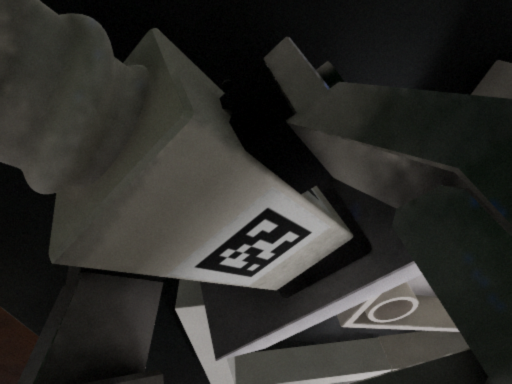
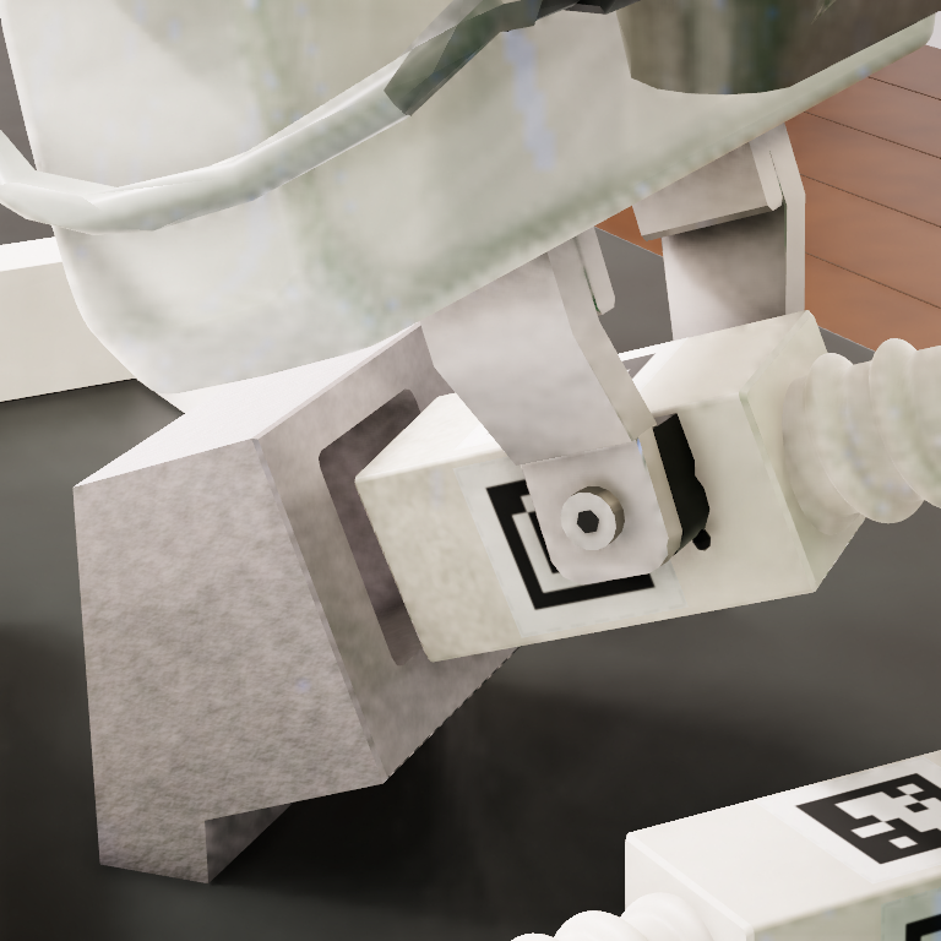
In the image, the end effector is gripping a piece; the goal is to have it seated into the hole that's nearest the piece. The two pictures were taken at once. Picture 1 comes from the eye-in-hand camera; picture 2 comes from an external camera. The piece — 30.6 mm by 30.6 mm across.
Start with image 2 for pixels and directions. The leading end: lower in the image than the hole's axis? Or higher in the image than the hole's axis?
Lower

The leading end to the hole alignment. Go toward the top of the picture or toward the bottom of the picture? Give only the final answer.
Up

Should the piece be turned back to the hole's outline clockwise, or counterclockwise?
clockwise

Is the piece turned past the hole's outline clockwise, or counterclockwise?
counterclockwise

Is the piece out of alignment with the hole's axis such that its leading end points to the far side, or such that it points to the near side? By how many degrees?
3° to the far side

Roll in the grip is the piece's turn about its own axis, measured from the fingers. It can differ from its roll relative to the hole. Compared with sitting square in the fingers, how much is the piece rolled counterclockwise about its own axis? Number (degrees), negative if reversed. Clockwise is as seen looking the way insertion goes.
8

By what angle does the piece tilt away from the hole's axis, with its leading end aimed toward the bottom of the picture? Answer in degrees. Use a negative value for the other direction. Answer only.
-2

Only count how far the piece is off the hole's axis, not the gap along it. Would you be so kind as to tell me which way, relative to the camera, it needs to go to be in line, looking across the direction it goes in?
Toward the camera

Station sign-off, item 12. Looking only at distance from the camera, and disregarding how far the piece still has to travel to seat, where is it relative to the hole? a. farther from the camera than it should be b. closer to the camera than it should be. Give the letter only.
a
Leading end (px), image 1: x=291, y=226
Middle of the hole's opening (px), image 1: x=302, y=230
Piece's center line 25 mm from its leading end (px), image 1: x=247, y=203
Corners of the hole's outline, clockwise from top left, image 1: x=251, y=216, x=320, y=165, x=375, y=250, x=282, y=300
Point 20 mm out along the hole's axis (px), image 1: x=269, y=217
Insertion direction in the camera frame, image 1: [0.60, 0.30, 0.74]
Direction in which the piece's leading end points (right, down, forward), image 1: [0.57, 0.34, 0.75]
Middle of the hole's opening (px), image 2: x=403, y=524
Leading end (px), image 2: x=431, y=527
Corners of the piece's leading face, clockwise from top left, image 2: x=349, y=479, x=436, y=395, x=508, y=572, x=427, y=665
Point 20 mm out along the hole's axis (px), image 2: x=522, y=494
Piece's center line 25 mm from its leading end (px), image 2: x=578, y=497
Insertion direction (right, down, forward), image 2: [-0.86, 0.22, 0.46]
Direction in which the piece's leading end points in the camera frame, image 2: [-0.84, 0.19, 0.51]
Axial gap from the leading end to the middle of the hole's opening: 3 mm
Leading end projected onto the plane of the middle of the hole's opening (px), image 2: x=413, y=532
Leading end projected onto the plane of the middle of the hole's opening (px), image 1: x=295, y=228
